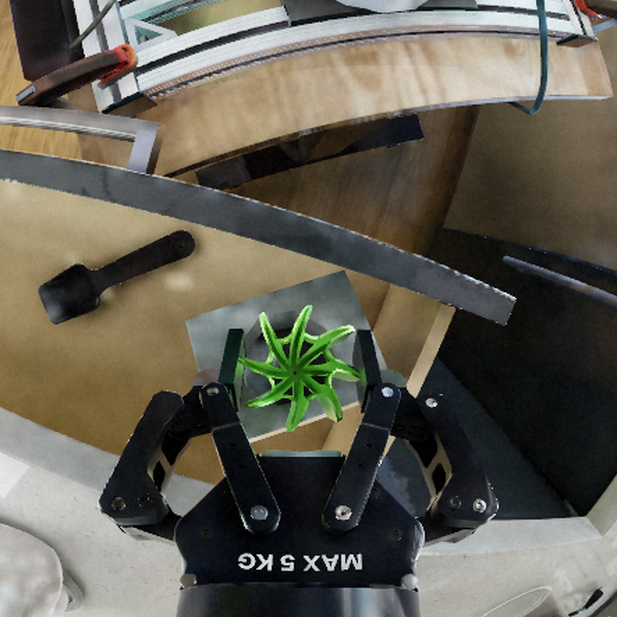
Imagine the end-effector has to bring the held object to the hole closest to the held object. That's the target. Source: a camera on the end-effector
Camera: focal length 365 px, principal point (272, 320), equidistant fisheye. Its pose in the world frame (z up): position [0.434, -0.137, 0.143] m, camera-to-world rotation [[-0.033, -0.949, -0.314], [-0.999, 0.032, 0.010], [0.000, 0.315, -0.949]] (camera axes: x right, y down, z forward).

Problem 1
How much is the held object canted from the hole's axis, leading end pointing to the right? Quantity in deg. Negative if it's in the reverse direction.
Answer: -1
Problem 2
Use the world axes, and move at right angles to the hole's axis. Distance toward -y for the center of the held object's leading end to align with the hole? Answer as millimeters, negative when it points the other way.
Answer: -4.5
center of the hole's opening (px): (286, 356)
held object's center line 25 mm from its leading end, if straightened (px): (297, 363)
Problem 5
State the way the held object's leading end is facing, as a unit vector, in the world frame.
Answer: [-0.50, 0.01, -0.87]
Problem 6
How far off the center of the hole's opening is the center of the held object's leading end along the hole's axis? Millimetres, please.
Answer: Unclear from nearly end-on: probably 0 to 7 mm. A side view would help.
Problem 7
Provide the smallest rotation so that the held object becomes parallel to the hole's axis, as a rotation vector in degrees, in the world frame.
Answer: [0, 9, 0]
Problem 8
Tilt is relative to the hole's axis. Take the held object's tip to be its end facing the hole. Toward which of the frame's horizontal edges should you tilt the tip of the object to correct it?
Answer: Toward the bottom edge
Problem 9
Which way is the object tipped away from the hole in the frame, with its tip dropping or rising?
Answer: rising
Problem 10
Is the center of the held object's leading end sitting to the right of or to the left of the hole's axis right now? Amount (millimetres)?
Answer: 4.8 mm right
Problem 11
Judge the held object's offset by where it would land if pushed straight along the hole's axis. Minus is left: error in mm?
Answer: 4.8 mm
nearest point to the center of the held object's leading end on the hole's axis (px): (286, 354)
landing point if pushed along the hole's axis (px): (295, 374)
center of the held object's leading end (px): (295, 373)
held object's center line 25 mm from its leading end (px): (297, 370)
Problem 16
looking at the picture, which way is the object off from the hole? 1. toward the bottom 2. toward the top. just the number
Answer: 1
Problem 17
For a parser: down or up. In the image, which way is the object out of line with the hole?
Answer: down
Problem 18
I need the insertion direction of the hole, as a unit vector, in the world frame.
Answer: [-0.63, 0.00, -0.78]
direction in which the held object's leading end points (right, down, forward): [0.01, 0.20, 0.98]
